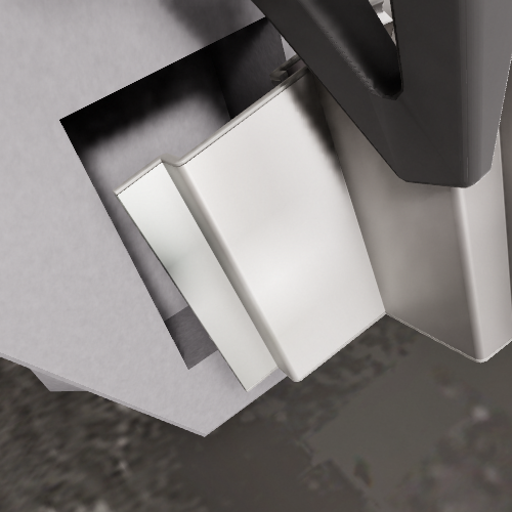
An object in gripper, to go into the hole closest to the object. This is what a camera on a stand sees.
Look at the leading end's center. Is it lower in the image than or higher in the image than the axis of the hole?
lower
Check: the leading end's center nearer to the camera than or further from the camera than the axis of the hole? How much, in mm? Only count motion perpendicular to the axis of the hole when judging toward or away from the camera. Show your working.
Leading end at [276, 241], hole at [227, 210]
Gap along the axis ≈ 9.0 mm
Pushed straight in, it lands at [253, 235]
Its miss has a component of 31.6 px further from the camera
Scale that way ≈ 3.66 px/mm
Offset = 31.6 / 3.66 = 8.6 mm
Answer: further, 8.6 mm
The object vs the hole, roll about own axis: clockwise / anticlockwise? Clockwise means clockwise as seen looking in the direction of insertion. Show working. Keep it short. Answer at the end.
Across its leading end, its midline runs from [189, 307] to [361, 176]
Matched to the hole, that would run from [182, 295] to [364, 191]
So it's rolled about 8° anticlockwise
Answer: anticlockwise
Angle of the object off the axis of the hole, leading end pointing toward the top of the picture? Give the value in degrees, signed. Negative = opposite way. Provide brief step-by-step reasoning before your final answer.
Leading end at [276, 241]
30 mm back along its center line: [365, 285]
If it were straight, that would be at [379, 268]
The difference has a component of 19.4 px toward the bottom of the picture
At about 6.07 px/mm, that's 19.4 / 6.07 = 3.2 mm
Its tail end leans asin(3.2 / 30) = 6° that way, so its leading end points toward the top of the picture
Answer: 6
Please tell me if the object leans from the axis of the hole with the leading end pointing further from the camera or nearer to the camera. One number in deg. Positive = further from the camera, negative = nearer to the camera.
4
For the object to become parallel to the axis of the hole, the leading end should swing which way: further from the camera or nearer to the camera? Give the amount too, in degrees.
nearer, 4°
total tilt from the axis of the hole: 7°
